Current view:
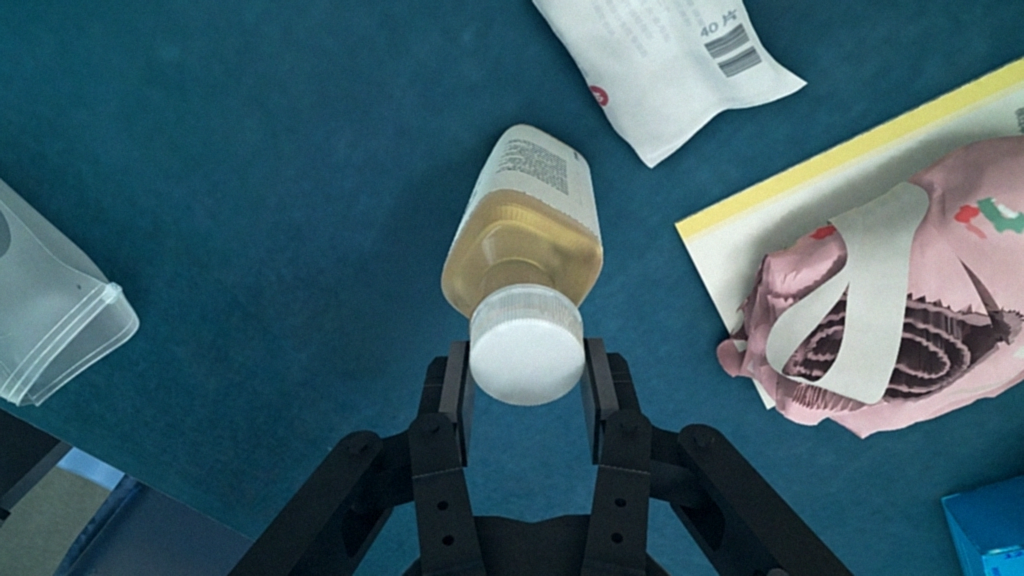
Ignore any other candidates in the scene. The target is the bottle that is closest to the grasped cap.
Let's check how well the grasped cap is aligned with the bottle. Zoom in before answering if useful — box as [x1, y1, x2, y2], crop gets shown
[410, 210, 640, 440]
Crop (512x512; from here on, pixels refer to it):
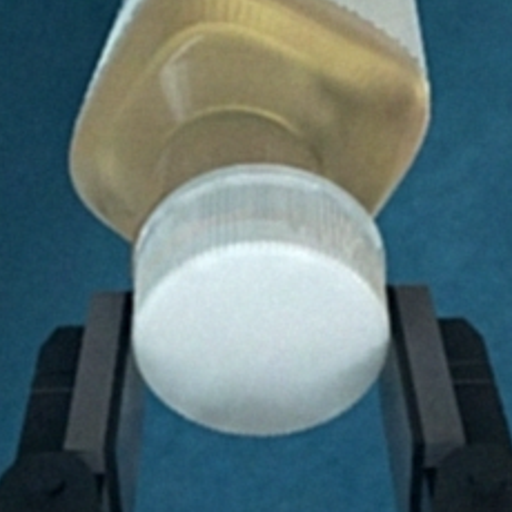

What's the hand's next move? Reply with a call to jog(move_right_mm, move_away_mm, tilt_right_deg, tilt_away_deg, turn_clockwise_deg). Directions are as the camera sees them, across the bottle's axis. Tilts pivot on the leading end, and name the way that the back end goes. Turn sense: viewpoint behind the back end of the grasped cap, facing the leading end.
jog(-4.5, 4.8, -4, -5, 0)
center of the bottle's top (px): [230, 263]
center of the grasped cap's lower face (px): [258, 266]
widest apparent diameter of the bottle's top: 201 px
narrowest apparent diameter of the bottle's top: 169 px
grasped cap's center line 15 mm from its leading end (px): [260, 332]
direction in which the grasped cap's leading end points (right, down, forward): [0.01, -0.56, 0.83]
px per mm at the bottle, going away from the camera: 5.3
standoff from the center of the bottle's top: 8 mm
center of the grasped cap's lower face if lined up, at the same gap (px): [226, 289]
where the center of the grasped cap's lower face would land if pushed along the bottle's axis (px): [261, 240]
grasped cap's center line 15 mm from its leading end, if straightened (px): [253, 324]
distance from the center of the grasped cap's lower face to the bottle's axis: 7 mm
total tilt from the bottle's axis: 6°
